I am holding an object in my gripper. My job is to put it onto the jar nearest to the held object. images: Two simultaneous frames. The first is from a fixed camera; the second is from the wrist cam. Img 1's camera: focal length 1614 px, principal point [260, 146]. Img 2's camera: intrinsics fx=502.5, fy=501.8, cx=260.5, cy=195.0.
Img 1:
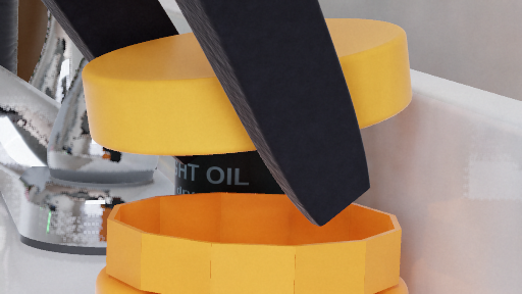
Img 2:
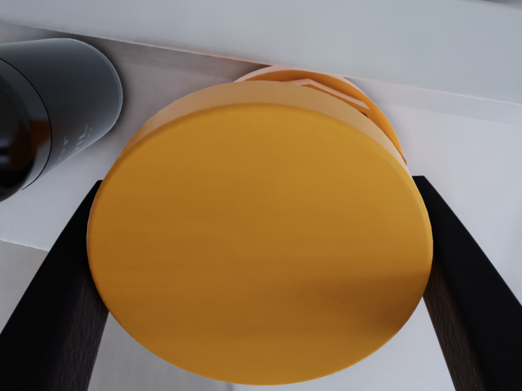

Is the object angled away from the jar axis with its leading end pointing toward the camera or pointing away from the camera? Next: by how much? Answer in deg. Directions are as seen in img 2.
toward, 10°

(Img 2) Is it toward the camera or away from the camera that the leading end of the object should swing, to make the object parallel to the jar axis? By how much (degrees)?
away, 10°

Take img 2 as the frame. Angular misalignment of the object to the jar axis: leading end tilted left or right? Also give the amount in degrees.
left, 1°

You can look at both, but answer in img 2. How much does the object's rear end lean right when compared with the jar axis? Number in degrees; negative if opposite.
1

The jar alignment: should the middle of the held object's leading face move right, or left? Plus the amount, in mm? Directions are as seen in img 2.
right, 7.5 mm

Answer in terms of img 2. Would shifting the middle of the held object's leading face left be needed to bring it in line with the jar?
no

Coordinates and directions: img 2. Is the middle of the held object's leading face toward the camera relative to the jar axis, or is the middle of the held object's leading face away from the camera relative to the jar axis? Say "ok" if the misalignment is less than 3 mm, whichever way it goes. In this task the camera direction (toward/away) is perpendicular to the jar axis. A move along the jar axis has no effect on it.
ok

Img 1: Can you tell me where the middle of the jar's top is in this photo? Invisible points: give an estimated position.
[254, 216]

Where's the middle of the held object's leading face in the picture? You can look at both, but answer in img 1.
[251, 116]

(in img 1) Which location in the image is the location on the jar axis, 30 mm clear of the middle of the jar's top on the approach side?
[259, 84]

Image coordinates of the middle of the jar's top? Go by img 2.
[290, 203]

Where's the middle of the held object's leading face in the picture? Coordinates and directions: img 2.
[260, 228]

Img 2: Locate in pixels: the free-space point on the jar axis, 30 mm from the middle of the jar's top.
[291, 249]

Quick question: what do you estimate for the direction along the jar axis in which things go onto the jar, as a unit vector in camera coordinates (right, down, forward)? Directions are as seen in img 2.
[0.05, -0.33, 0.94]

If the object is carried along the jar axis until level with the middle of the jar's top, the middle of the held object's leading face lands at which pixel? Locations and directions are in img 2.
[264, 198]

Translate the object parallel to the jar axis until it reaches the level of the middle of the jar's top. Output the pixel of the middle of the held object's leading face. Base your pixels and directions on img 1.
[247, 210]

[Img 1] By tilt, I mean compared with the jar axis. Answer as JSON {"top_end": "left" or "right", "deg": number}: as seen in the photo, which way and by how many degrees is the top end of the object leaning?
{"top_end": "left", "deg": 9}

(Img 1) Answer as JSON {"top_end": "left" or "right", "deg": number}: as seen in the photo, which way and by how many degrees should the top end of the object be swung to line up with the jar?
{"top_end": "right", "deg": 9}
